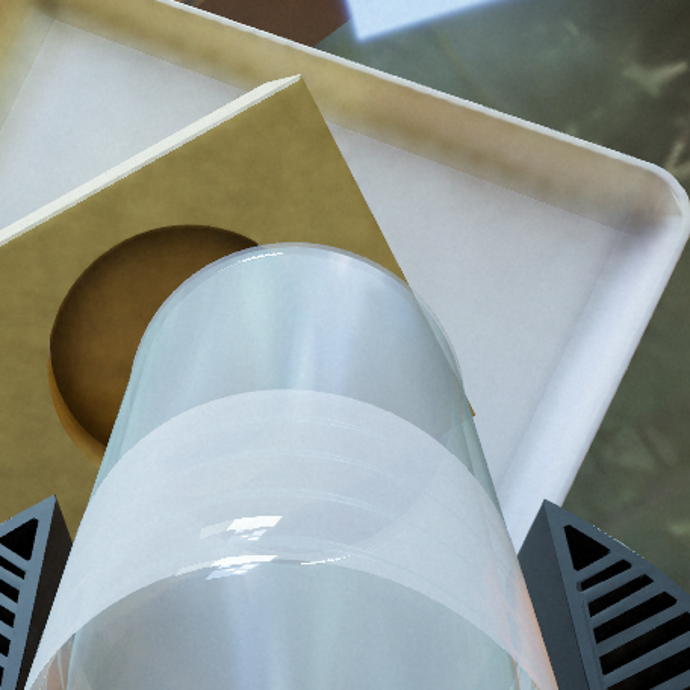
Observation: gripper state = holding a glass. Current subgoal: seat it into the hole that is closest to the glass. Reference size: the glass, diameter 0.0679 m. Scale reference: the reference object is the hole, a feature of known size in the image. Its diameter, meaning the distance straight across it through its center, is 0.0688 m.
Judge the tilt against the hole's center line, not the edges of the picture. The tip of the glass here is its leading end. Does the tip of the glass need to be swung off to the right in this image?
No.

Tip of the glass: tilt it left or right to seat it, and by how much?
Left by 13°

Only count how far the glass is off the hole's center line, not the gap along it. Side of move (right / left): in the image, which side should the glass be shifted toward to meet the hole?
Left

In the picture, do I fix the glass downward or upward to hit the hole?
Fix it downward in the picture.

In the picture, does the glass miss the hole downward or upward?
It misses upward in the picture.

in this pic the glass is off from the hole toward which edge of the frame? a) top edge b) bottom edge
a
